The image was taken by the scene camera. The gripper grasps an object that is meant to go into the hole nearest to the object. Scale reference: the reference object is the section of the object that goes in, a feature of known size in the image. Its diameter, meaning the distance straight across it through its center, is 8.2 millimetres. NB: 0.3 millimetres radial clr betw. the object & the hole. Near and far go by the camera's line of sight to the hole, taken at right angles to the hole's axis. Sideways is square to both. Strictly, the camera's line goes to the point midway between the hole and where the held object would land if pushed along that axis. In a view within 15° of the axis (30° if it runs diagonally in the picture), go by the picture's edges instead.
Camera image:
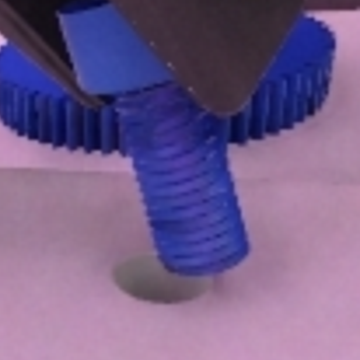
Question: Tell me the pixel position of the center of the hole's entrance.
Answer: [161, 274]
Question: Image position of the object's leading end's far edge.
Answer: [205, 236]
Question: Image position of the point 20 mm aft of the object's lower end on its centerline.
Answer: [150, 68]
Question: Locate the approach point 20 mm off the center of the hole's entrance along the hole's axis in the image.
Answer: [168, 95]
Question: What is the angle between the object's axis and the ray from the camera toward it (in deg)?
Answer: 62.0 degrees
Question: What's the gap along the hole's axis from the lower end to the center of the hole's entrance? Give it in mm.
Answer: 2.9 mm
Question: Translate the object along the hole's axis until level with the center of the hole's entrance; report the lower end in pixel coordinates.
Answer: [202, 278]
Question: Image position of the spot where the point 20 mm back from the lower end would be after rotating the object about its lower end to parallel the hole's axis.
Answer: [218, 63]
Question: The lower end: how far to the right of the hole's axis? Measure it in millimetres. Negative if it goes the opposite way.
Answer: 3.8
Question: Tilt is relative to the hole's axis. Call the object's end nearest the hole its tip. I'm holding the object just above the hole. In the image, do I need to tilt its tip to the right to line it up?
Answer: No
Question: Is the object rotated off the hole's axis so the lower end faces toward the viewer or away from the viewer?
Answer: toward
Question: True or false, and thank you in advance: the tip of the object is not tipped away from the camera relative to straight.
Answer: True
